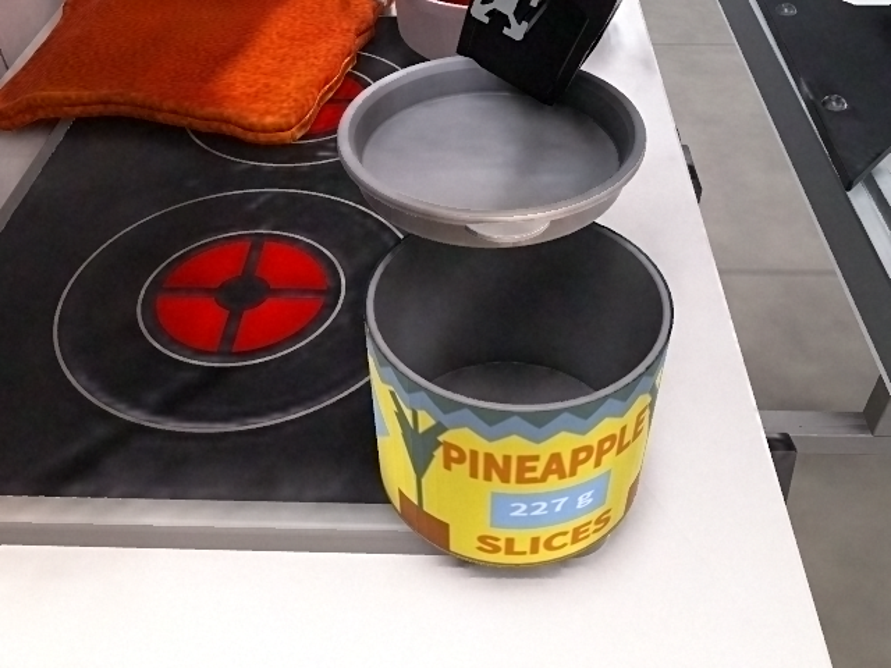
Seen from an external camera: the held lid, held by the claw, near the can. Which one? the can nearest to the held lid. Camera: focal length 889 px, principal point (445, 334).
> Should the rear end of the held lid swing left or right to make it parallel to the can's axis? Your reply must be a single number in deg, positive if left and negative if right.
0
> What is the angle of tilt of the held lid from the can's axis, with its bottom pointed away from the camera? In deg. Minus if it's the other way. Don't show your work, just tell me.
0
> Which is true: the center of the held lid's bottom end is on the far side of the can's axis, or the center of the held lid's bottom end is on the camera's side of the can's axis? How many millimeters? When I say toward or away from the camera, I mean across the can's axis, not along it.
far side, 27.7 mm
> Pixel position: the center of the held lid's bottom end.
(490, 165)
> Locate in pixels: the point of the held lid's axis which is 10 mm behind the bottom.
(490, 124)
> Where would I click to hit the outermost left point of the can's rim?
(374, 291)
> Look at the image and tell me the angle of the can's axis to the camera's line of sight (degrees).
49°
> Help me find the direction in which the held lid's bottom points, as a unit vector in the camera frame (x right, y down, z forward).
[0.02, 0.72, 0.69]
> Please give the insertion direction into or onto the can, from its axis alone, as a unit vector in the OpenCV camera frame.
[0.02, 0.72, 0.69]
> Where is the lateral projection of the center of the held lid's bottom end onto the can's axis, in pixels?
(519, 245)
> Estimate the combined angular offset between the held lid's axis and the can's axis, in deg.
0°
